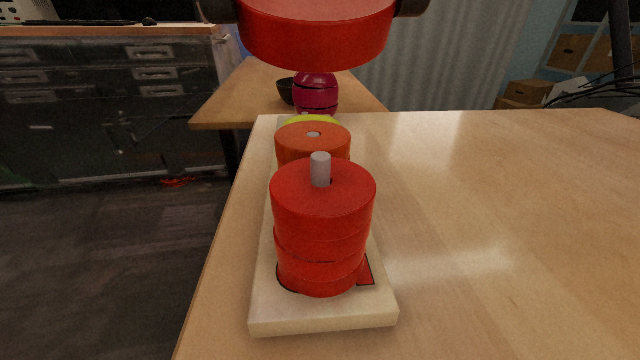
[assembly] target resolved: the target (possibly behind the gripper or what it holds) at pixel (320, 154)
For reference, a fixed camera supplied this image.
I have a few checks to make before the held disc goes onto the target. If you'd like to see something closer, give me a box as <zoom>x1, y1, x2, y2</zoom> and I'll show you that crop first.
<zoom>220, 0, 450, 230</zoom>
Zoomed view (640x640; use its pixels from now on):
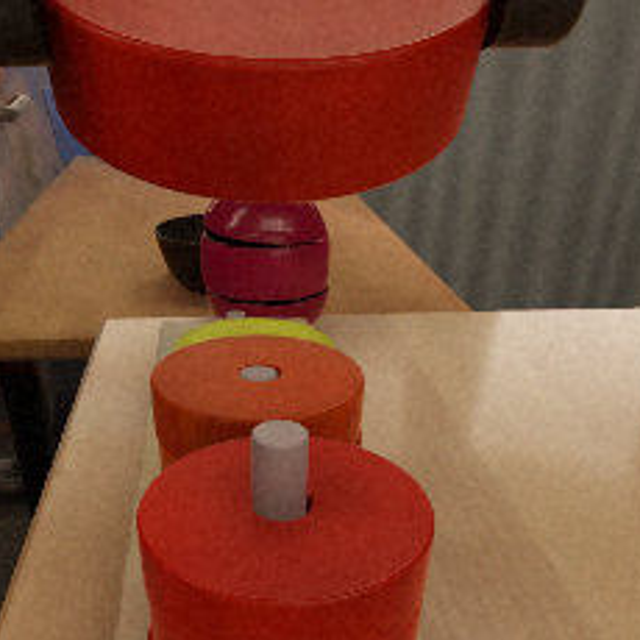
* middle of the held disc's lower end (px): (261,89)
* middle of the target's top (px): (279,431)
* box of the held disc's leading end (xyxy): [55, 4, 462, 206]
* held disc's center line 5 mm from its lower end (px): (262,27)
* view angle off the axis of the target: 62.0°
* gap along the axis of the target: 0.0344 m
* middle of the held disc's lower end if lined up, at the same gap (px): (283,90)
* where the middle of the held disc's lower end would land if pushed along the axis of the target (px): (262,423)
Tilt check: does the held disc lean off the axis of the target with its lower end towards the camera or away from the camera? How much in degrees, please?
away, 21.7°
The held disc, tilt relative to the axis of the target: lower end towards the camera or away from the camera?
away
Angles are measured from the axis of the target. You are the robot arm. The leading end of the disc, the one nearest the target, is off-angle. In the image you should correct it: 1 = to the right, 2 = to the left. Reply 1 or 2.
1
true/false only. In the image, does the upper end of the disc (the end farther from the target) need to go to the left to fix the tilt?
true
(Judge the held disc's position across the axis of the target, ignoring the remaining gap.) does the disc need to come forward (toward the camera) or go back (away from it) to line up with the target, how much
forward, 1.8 mm
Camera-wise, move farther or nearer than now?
Nearer
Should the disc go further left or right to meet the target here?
right
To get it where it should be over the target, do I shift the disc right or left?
right
